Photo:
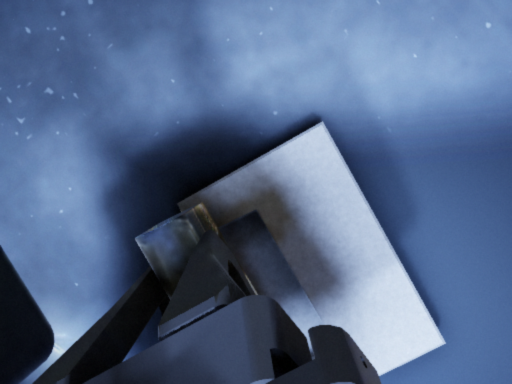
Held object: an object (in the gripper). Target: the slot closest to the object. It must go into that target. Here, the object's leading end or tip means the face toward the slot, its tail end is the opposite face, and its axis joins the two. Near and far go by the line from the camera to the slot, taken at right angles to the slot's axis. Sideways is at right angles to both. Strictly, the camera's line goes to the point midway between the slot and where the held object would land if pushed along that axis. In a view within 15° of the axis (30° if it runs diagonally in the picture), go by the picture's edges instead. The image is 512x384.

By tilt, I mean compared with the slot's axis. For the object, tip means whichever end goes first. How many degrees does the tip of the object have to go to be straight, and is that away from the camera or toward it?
3°, away from the camera
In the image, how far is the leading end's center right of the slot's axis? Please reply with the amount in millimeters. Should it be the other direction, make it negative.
-19
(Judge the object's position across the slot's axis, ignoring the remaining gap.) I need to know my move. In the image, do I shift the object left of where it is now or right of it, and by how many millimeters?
Right of it, 19 mm
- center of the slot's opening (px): (275,292)
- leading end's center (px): (223,282)
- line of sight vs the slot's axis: 15°
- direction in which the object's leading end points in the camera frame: [0.14, -0.13, 0.98]
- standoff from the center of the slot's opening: 3 mm
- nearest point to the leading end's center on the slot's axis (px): (274,294)
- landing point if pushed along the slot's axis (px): (224,280)
